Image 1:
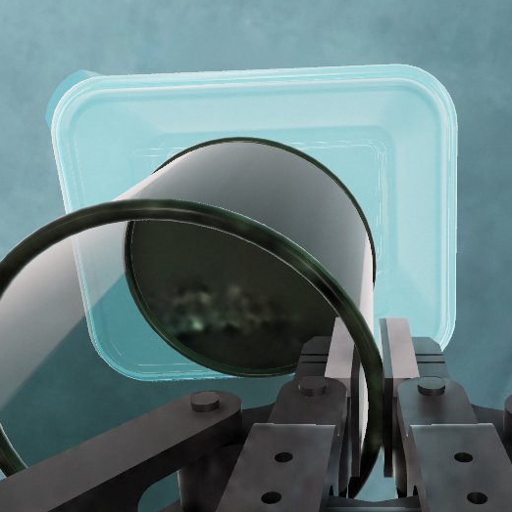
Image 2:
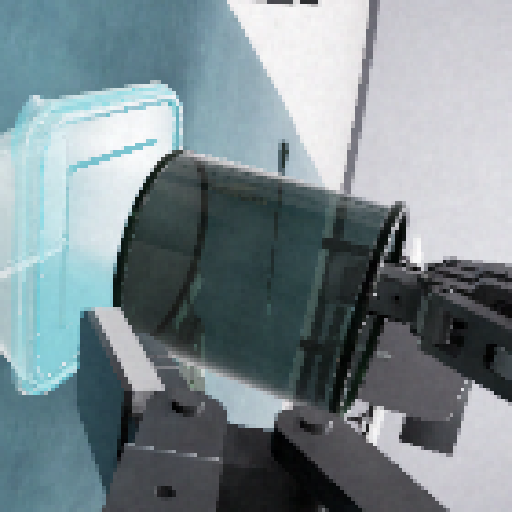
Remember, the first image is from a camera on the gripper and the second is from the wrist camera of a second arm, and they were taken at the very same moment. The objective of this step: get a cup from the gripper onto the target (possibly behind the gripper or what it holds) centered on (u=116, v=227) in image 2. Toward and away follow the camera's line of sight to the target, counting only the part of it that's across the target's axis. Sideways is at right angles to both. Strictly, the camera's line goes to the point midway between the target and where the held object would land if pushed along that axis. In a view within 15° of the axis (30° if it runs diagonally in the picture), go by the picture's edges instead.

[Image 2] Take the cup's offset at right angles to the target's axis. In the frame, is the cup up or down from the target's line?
It's down from the line in the frame.
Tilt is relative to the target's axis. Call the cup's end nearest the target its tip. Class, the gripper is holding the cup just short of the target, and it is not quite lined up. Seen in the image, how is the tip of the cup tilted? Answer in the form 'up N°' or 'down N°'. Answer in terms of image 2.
up 4°
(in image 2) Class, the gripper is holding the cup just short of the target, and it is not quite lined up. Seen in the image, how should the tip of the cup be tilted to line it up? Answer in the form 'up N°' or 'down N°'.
down 4°
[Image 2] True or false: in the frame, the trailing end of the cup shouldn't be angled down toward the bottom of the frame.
True
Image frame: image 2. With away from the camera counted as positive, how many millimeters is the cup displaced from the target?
-1 mm
